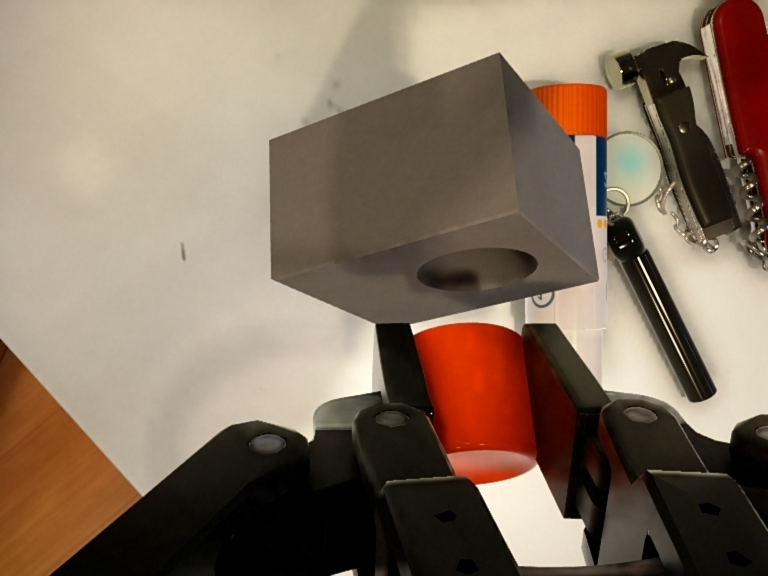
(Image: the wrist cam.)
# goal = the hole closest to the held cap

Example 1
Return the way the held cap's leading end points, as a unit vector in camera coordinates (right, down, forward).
[-0.05, -0.88, 0.48]
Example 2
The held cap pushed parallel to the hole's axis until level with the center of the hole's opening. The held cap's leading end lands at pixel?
(450, 251)
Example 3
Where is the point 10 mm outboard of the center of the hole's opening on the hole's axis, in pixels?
(481, 311)
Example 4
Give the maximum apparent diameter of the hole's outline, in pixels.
122 px
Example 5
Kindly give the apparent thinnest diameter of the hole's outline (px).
42 px
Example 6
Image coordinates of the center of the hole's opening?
(476, 270)
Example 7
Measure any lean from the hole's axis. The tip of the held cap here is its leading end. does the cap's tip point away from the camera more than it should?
yes
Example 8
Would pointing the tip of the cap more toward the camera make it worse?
No
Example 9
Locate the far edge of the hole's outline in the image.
(478, 290)
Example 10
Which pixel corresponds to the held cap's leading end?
(459, 350)
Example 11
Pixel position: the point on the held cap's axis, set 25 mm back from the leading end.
(471, 467)
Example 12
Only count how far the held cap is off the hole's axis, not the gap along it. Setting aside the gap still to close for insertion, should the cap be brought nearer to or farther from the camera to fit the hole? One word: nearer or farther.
farther
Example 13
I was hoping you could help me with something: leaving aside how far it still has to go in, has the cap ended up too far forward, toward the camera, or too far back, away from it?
forward
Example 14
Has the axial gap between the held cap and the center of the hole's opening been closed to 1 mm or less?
No
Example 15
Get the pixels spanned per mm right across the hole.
4.3
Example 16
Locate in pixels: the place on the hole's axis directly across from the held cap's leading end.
(486, 364)
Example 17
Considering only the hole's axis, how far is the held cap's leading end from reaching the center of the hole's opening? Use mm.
22 mm
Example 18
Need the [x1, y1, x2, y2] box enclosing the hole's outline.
[416, 247, 537, 291]
